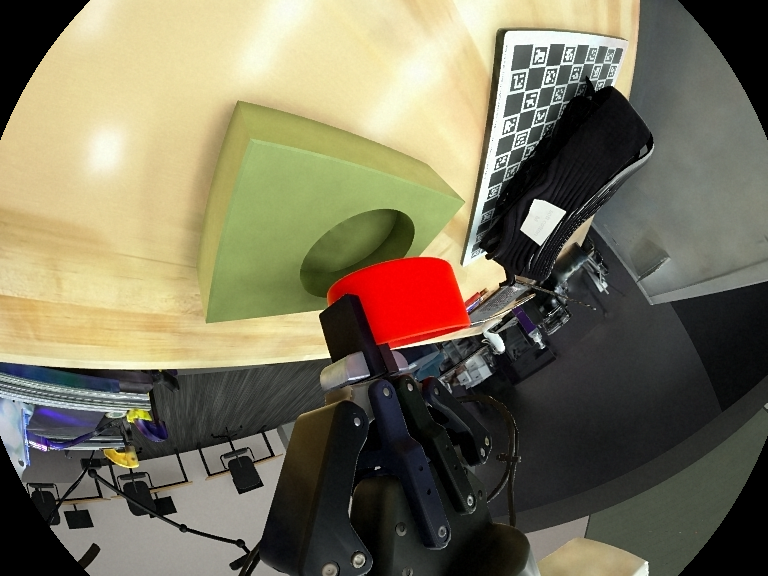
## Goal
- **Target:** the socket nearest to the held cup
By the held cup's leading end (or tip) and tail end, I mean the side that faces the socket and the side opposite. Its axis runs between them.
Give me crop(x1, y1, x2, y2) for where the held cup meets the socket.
crop(190, 170, 470, 450)
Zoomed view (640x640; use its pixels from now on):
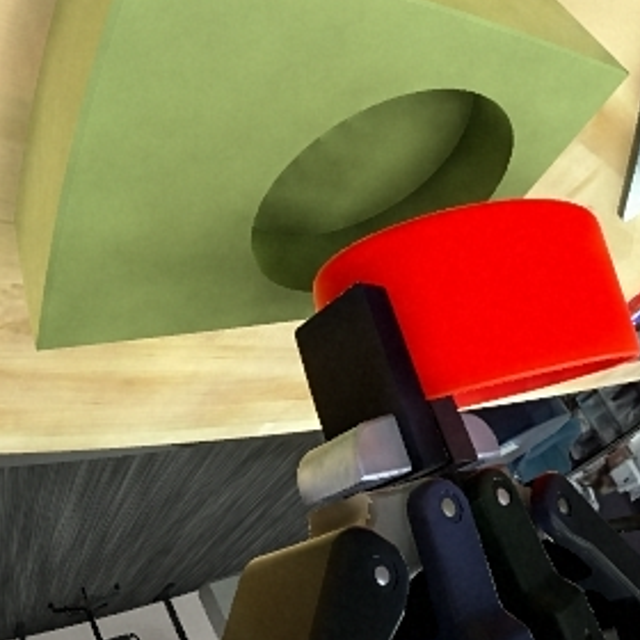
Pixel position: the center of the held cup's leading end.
(455, 253)
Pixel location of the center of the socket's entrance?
(389, 202)
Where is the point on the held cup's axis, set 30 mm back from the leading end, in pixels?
(484, 374)
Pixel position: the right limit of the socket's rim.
(512, 127)
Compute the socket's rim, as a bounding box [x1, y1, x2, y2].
[251, 89, 513, 291]
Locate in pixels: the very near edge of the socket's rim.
(336, 124)
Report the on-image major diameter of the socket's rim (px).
291 px
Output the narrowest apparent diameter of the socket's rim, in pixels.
157 px
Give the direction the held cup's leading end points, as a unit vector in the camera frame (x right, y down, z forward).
[-0.22, -0.94, 0.25]
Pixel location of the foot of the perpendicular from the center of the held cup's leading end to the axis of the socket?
(426, 263)
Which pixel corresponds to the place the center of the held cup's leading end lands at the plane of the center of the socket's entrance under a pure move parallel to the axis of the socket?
(417, 194)
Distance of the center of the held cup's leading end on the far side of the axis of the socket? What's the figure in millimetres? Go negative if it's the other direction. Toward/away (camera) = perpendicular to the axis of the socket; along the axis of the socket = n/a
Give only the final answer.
4.2
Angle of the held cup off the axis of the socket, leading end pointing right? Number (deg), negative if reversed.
18
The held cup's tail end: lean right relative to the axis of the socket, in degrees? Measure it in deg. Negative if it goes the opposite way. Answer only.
-18
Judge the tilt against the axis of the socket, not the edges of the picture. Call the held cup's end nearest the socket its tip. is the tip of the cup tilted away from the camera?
no
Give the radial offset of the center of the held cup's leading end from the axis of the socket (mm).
8.3 mm
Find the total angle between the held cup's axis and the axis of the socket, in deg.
20°
